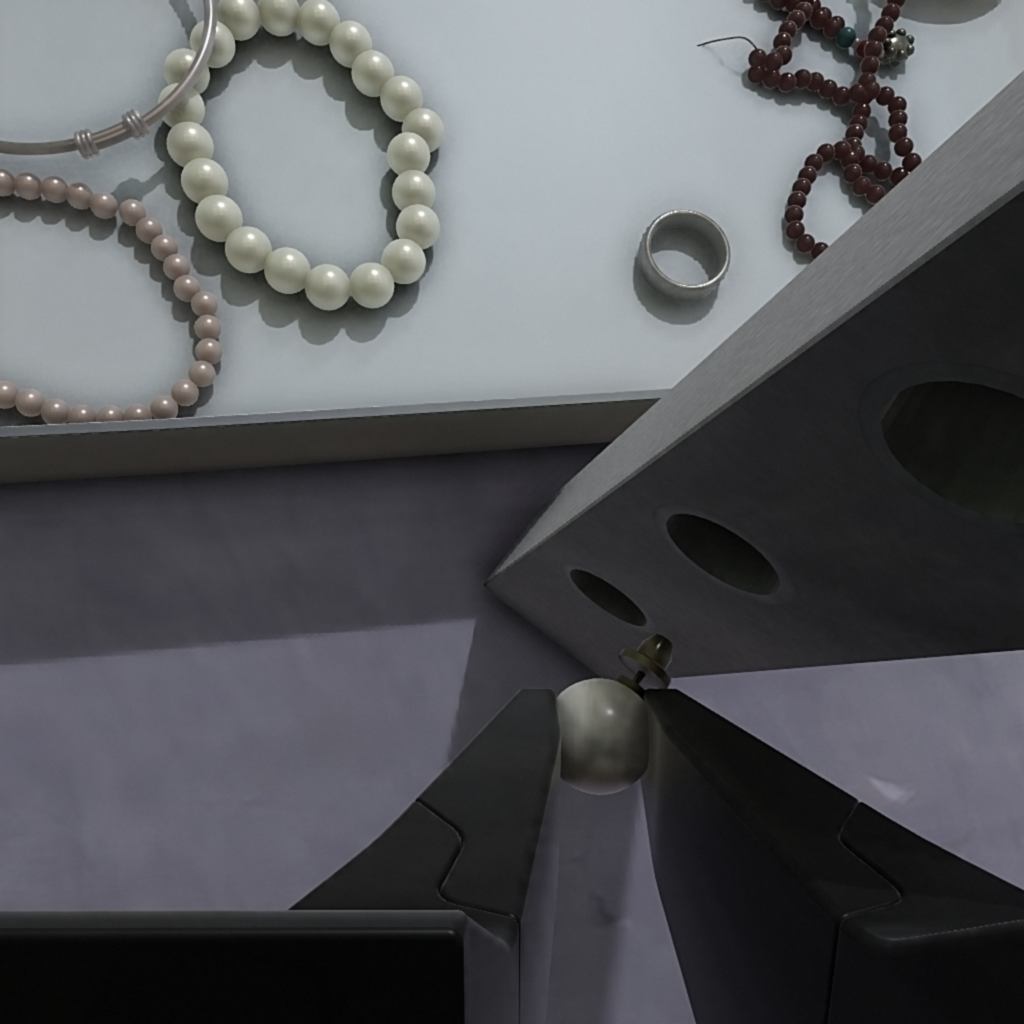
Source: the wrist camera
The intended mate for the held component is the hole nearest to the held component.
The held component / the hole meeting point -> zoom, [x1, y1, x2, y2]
[480, 400, 890, 810]
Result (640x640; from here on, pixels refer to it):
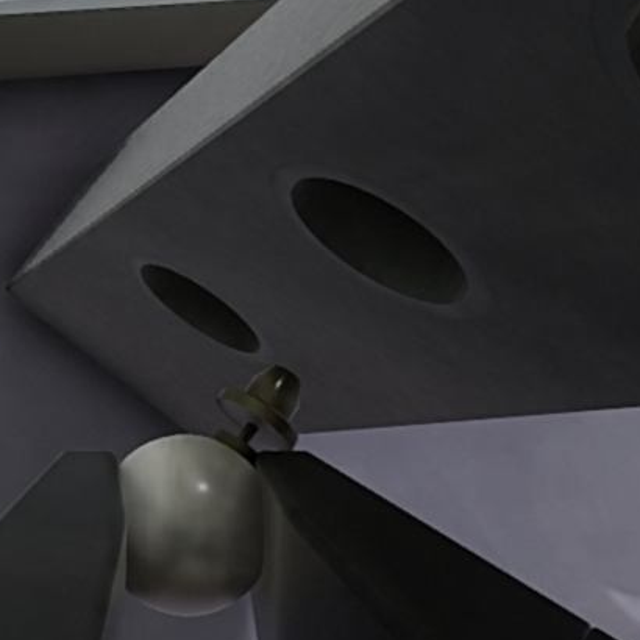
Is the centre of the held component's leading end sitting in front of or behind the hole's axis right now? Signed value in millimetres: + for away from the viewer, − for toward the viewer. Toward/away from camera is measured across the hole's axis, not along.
+4.7
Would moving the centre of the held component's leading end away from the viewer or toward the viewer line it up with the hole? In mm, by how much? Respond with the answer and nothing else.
4.7 mm toward
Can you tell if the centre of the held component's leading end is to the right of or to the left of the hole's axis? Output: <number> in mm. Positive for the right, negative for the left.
0.0
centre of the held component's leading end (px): (289, 372)
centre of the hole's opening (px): (376, 242)
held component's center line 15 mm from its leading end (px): (178, 535)
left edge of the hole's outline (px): (291, 187)
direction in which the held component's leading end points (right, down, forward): [0.59, -0.76, 0.28]
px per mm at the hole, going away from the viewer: 4.9
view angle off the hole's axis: 68°
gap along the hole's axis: 11.0 mm
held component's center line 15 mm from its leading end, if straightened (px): (180, 536)
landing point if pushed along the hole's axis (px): (364, 260)
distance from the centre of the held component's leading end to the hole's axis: 4.7 mm
